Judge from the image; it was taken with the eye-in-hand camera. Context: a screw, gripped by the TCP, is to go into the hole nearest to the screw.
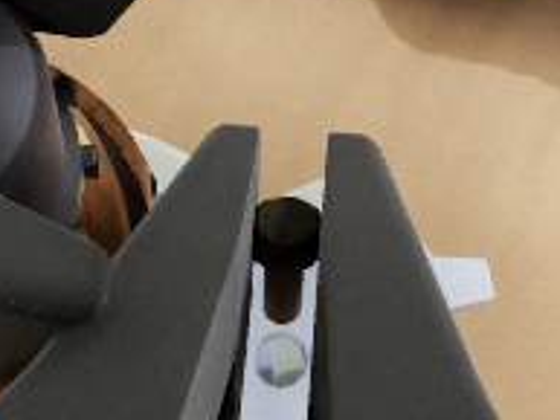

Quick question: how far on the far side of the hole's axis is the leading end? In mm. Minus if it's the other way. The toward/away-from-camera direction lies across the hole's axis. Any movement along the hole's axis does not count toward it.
-2
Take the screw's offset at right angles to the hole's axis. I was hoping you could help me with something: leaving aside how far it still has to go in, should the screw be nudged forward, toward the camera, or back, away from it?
back
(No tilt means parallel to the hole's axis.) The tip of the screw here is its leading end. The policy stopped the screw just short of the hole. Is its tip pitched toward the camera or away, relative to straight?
Its tip is pitched toward the camera.
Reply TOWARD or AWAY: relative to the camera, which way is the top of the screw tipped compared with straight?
AWAY
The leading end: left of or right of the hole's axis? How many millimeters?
0 mm
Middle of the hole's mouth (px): [279, 360]
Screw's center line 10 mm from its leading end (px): [286, 219]
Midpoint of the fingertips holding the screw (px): [291, 197]
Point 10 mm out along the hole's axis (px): [283, 316]
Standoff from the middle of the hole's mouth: 16 mm
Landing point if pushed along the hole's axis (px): [276, 384]
